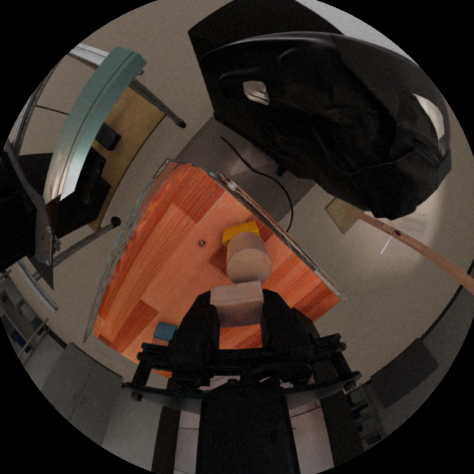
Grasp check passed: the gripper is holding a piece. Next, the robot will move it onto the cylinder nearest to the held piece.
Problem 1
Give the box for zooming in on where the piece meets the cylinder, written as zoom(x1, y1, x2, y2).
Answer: zoom(180, 210, 300, 330)
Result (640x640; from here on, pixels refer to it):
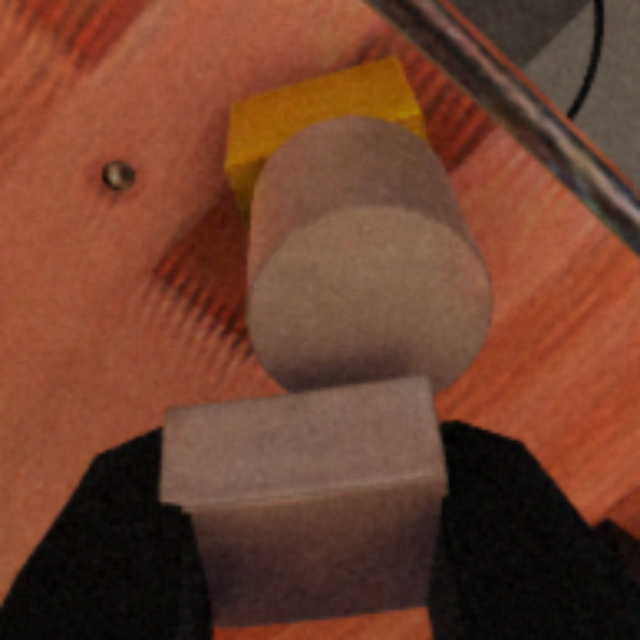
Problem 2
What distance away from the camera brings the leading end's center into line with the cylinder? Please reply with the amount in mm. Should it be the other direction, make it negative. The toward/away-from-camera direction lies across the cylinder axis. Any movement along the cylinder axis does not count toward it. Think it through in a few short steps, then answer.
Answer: Leading end at (312, 464), cylinder at (371, 319)
Gap along the axis ≈ 4.3 mm
Pushed straight on, it lands at (311, 442)
Its miss has a component of 116.3 px farther from the camera
Scale that way ≈ 6.61 px/mm
Offset = 116.3 / 6.61 = 17.6 mm
Answer: -17.6
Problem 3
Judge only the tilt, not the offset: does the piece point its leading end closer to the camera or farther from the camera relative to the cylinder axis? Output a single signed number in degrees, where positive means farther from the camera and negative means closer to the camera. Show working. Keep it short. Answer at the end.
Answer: If it were straight, the piece would be seen about 41° from end-on
It's seen about 53° from end-on
Its back end leans 53 - 41 = 12° farther from the camera, so its leading end points closer to the camera
Answer: -12
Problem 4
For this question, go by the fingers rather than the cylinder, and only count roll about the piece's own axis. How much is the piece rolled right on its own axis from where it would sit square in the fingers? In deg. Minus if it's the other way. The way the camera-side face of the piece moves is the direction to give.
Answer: -6
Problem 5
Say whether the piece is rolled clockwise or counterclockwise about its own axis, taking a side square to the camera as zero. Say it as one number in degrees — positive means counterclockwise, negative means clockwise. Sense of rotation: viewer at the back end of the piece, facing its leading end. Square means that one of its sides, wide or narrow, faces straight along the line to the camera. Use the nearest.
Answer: 6
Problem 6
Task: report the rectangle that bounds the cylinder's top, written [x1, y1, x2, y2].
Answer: [246, 206, 495, 416]
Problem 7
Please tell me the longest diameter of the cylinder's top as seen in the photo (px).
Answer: 250
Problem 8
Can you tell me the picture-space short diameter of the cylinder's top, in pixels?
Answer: 209
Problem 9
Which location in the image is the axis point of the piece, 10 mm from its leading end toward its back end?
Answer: (316, 532)
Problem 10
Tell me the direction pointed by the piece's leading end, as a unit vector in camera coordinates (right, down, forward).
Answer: [-0.05, -0.55, 0.83]
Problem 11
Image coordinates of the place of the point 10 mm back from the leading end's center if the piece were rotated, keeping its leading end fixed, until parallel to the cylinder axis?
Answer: (315, 521)
